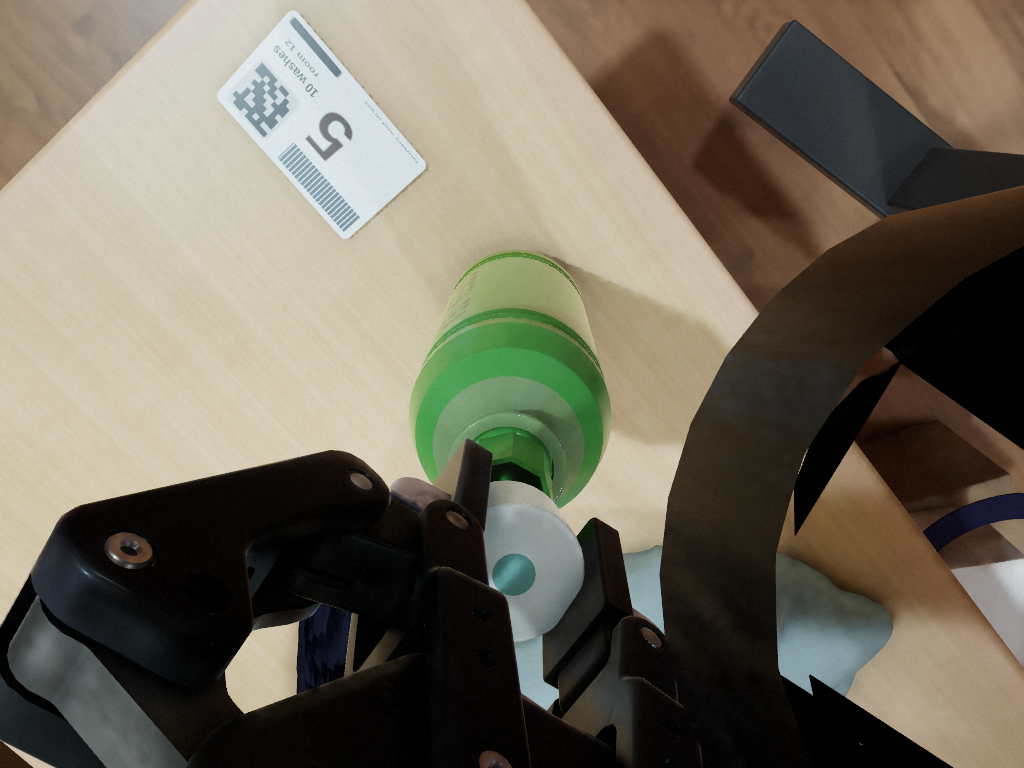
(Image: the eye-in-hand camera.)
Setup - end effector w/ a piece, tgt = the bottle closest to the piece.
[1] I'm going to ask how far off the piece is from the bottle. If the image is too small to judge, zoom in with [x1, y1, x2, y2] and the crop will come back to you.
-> [350, 420, 630, 700]
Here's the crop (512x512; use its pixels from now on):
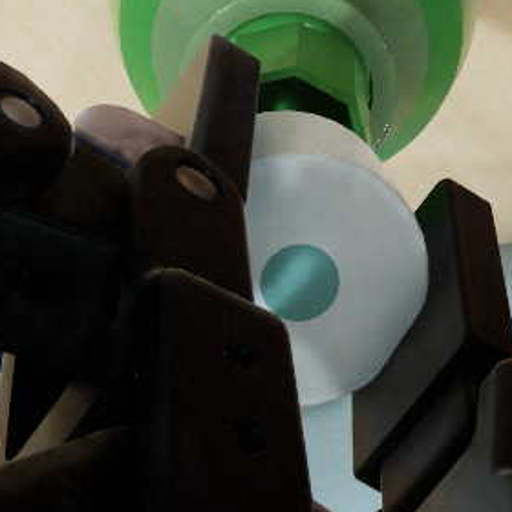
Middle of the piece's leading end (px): (280, 225)
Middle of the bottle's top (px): (283, 146)
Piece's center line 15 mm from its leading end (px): (294, 265)
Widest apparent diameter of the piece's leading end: 239 px
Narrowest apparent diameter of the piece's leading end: 227 px
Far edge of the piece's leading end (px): (276, 339)
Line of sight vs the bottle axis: 26.2°
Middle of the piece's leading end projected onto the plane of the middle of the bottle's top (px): (285, 144)
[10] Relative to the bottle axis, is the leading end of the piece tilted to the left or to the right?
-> Left
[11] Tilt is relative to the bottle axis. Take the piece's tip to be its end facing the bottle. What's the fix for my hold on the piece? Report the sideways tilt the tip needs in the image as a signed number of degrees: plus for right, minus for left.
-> 7.1°
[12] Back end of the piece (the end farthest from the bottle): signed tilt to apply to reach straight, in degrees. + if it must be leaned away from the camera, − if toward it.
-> 11.3°
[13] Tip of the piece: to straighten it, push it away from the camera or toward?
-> Toward
